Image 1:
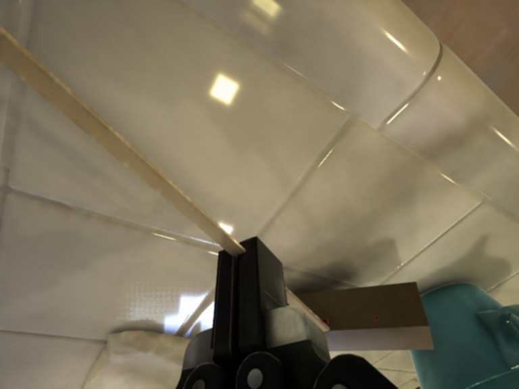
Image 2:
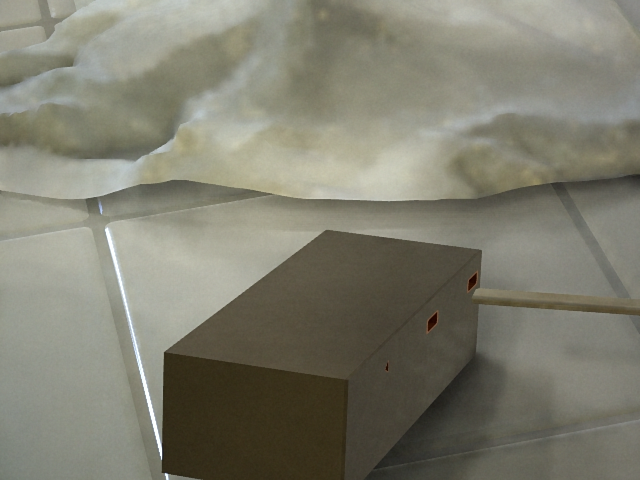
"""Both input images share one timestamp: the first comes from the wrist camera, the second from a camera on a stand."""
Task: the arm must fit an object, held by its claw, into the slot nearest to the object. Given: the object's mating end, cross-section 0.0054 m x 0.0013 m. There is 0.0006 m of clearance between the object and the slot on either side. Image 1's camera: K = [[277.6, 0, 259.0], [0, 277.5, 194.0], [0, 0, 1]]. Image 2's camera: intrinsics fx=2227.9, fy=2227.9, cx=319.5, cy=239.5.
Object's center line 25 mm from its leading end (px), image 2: (599, 304)
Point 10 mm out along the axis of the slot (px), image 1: (316, 314)
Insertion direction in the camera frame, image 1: [0.45, 0.66, 0.60]
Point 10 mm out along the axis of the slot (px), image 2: (480, 328)
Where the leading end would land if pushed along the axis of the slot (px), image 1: (330, 336)
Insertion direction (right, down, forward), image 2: [-0.94, -0.12, 0.31]

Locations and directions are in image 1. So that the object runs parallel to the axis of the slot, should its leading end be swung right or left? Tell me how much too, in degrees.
Left, 3 deg

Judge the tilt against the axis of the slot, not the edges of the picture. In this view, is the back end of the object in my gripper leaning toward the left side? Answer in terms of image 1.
Yes

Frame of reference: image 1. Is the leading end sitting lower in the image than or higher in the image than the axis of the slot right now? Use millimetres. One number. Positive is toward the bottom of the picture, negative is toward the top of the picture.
9

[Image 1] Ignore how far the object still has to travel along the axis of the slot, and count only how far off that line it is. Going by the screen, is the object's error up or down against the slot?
The error is down on the screen.
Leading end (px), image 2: (473, 295)
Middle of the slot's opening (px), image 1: (321, 321)

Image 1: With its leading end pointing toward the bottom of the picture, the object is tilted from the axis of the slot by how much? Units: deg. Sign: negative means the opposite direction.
-3

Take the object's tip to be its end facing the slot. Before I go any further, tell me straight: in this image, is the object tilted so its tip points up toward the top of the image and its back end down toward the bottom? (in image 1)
Yes
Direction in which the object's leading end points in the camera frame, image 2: [-0.96, -0.06, 0.28]
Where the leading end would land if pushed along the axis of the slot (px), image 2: (427, 289)
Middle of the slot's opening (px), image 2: (432, 321)

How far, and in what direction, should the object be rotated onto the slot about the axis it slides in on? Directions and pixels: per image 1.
8 degrees clockwise
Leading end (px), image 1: (325, 330)

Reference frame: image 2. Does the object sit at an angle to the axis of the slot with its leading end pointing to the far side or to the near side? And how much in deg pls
Near side, 2 deg
